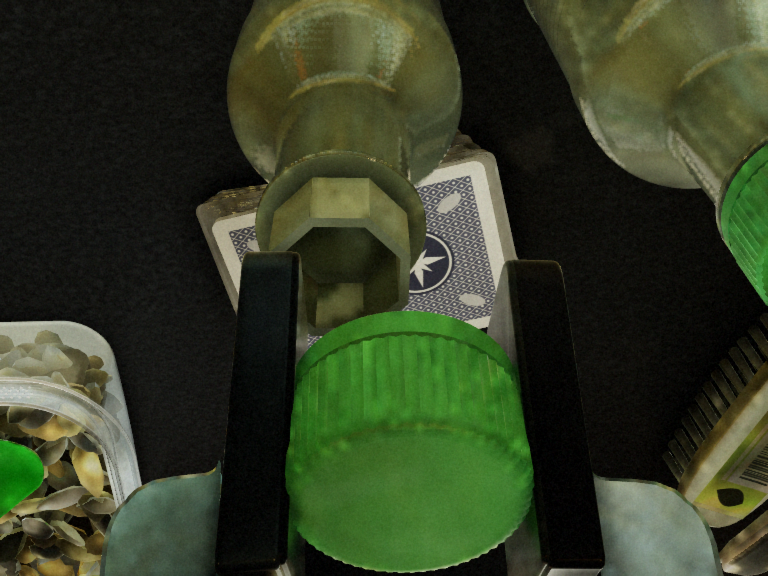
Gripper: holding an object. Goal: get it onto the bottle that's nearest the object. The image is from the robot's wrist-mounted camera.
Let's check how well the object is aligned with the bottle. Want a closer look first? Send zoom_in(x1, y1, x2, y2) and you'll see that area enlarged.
zoom_in(140, 106, 610, 576)
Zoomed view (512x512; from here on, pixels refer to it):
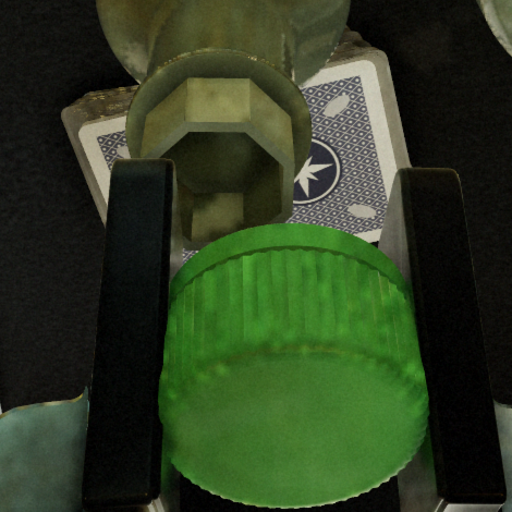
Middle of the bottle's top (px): [216, 189]
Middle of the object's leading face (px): [286, 314]
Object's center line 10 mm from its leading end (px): [290, 388]
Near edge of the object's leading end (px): [288, 221]
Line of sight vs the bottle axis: 33 degrees
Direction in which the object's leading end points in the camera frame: [-0.02, -0.64, 0.76]
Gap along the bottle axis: 27 mm
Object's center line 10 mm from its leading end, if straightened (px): [291, 380]
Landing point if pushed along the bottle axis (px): [278, 177]
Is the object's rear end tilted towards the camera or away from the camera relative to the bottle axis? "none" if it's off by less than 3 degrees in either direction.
Away
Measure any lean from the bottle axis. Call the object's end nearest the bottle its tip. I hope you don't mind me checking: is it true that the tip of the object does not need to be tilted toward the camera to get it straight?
Yes
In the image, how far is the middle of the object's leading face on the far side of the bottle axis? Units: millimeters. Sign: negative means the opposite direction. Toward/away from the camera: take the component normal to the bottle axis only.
-2
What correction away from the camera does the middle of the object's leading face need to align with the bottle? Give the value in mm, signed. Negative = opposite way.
+2
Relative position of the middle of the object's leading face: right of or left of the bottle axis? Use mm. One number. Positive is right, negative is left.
+8
